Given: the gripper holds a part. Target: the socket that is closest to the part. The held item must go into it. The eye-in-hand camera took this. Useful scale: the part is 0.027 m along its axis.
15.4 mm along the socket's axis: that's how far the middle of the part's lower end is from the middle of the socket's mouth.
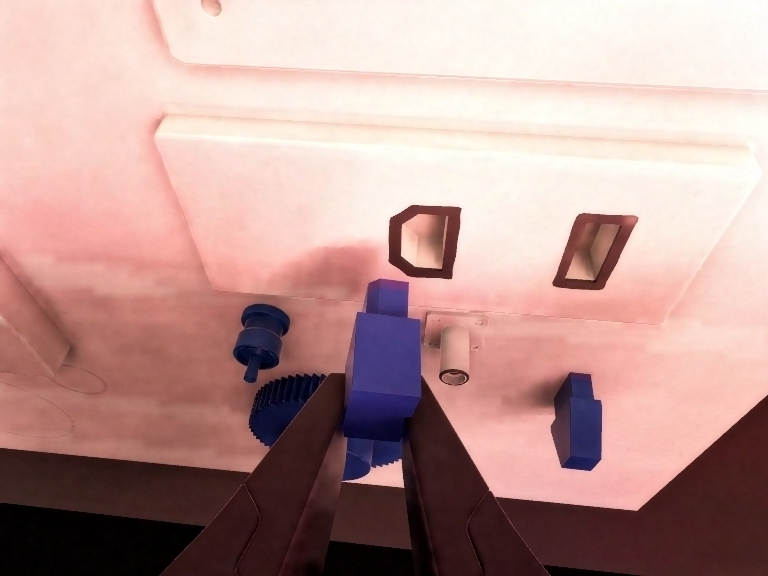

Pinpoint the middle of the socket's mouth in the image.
(422, 243)

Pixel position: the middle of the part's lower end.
(382, 302)

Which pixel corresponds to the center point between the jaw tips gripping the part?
(383, 383)

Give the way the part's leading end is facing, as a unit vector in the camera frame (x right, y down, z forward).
[0.03, -0.80, 0.60]

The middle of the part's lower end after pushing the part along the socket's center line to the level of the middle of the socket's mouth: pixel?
(389, 250)

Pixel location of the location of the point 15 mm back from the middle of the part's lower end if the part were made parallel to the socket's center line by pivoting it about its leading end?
(375, 363)

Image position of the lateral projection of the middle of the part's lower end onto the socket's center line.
(418, 297)

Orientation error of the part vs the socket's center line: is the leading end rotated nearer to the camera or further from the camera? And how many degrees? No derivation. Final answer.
1° nearer

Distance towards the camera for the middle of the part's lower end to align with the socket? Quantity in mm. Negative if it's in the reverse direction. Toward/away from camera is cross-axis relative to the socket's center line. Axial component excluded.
+3.2

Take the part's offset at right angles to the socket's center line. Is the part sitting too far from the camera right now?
Yes

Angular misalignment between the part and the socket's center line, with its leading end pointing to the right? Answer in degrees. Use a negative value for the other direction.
-4
